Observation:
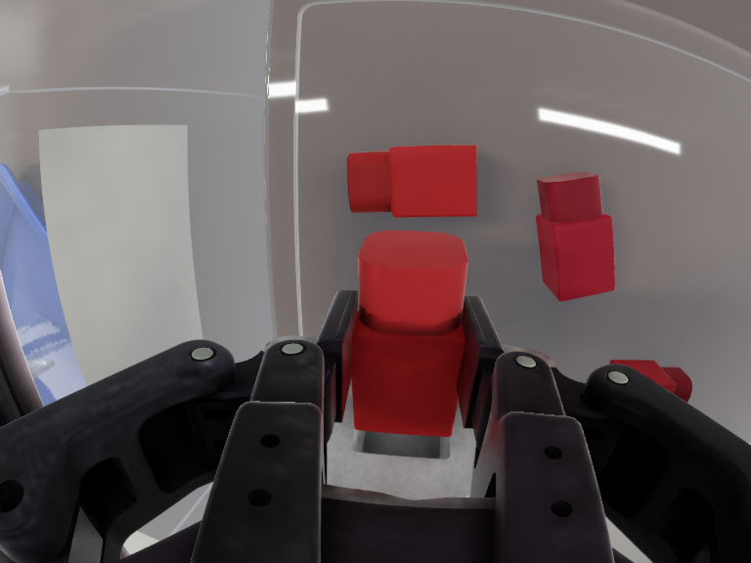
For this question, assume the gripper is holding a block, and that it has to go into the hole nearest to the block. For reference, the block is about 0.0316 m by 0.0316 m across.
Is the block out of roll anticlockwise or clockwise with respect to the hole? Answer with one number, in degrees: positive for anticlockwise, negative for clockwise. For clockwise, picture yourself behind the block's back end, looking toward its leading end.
0
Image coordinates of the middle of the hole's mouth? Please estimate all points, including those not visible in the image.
(404, 414)
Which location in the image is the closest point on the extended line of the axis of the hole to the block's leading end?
(405, 402)
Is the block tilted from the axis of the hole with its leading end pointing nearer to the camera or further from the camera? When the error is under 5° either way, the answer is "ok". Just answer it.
nearer
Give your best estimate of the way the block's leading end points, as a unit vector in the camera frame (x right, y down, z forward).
[0.00, 0.90, 0.44]
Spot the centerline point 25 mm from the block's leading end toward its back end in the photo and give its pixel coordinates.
(409, 343)
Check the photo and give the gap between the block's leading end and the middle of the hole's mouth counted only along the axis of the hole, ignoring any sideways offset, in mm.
9
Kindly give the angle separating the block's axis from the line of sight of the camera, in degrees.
46
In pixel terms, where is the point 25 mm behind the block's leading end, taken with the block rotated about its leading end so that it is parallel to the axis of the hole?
(409, 356)
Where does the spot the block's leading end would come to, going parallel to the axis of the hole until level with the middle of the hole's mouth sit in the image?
(404, 413)
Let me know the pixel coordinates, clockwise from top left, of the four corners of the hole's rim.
(364, 374), (450, 381), (449, 459), (350, 451)
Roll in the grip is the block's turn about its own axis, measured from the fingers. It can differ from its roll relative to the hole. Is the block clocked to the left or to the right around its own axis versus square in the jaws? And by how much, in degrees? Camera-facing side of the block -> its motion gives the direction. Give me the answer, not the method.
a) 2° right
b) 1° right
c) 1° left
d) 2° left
d
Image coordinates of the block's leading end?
(405, 401)
